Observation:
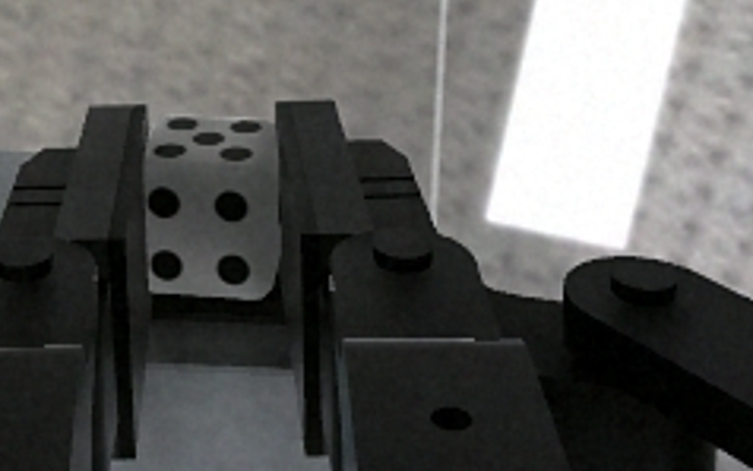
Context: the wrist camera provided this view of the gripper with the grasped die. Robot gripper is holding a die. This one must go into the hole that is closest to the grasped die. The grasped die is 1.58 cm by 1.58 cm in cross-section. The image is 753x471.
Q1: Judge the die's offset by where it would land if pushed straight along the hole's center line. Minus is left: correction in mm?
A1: 1.7 mm

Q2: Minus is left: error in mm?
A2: -1.7 mm

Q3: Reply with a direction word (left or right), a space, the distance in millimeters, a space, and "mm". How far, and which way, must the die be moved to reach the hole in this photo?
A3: right 1.7 mm

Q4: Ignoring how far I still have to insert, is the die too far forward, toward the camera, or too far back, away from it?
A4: It's too far forward.

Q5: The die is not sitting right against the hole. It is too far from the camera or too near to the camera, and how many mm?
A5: Too near to the camera, by 7.7 mm.

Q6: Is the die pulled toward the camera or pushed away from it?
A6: pulled

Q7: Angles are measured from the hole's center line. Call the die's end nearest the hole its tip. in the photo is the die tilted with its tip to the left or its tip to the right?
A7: right

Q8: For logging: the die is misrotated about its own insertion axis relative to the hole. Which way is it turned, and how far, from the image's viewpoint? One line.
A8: clockwise 9 degrees

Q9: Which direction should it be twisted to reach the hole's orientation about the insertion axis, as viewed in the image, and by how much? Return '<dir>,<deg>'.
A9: counterclockwise,9

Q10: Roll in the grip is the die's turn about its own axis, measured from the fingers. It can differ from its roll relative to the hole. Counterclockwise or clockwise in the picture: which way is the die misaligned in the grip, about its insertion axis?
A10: clockwise

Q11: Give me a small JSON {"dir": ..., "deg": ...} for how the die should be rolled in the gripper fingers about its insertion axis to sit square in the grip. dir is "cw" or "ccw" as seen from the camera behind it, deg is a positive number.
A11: {"dir": "ccw", "deg": 10}
